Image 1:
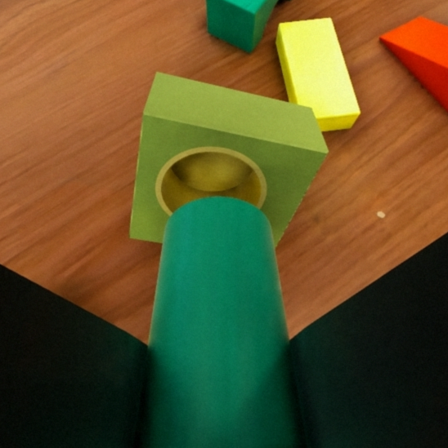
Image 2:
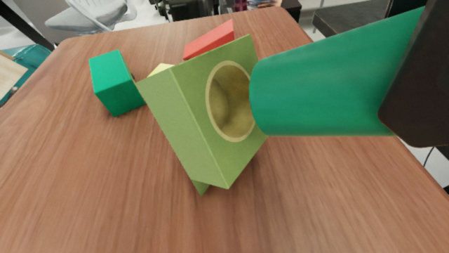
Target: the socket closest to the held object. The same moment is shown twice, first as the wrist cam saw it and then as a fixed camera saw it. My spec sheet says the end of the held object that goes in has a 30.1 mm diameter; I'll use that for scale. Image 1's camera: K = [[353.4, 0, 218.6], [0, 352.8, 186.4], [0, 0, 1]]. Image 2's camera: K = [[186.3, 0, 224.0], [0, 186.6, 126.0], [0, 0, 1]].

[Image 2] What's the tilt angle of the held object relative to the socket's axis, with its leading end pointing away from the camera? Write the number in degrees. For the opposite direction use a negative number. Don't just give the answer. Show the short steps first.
If it were straight, the held object would be seen about 61° from end-on
It's seen about 62° from end-on
Its rear end leans 62 - 61 = 1° further from the camera, so its leading end points nearer to the camera
So: -1

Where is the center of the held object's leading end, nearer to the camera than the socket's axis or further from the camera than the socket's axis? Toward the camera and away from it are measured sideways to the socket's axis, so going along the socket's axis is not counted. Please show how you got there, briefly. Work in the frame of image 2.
Image 2: leading end at [269, 98], socket at [235, 101]
Image 1: leading end at [218, 233], socket at [211, 192]
Let g be the gap along the axis, d the offset away from image 2's camera, and s the offset downward in image 2
s ≈ 0.5 mm
In image 2 it looks 13.3 mm out along the axis: 0.78 g + 0.63 d = 13.3
In image 1 it looks 2.4 mm across the axis (right is positive): 0.84 d - 0.54 s = 2.4
Solving: g = 14.5 mm, d = 3.2 mm
So: Further
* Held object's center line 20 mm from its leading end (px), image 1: [218, 297]
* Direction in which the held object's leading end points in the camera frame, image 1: [0.00, -0.67, 0.74]
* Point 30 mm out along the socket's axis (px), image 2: [308, 91]
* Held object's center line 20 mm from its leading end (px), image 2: [327, 90]
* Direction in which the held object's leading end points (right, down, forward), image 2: [-0.74, 0.02, 0.67]
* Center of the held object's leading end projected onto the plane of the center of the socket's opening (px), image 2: [240, 102]
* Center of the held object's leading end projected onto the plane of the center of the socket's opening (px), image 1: [218, 197]

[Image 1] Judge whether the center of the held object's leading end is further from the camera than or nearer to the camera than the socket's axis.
Further

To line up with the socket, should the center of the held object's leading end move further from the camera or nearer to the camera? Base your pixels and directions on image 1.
Nearer
